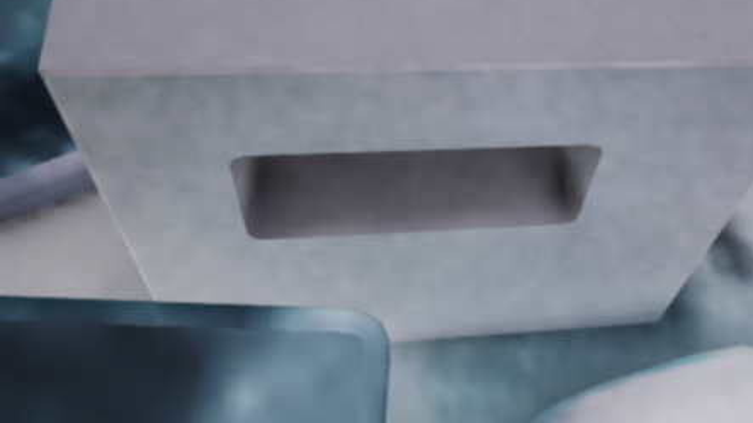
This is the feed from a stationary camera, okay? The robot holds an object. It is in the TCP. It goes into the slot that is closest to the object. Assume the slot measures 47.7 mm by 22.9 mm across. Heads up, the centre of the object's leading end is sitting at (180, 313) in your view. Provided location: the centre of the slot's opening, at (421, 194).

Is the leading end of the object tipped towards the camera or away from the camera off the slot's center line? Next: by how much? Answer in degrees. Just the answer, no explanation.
14.5° towards
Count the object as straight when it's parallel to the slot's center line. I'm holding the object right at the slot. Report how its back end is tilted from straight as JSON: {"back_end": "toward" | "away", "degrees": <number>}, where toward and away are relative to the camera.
{"back_end": "away", "degrees": 14.5}
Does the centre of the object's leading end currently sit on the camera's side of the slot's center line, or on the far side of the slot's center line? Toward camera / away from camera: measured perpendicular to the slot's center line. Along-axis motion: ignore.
Camera's side
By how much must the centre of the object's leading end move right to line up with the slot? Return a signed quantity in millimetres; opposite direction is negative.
28.2
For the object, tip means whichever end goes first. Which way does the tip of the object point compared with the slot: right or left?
Right
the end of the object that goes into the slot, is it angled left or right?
right
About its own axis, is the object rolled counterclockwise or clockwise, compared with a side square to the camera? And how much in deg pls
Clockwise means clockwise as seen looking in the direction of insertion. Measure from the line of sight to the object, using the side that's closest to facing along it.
11.5° counterclockwise
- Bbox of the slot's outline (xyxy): [227, 143, 606, 240]
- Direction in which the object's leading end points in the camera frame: [0.01, -0.94, 0.34]
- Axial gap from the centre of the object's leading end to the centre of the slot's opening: 19.8 mm
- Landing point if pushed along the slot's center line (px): (193, 157)
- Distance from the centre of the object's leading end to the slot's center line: 30.0 mm
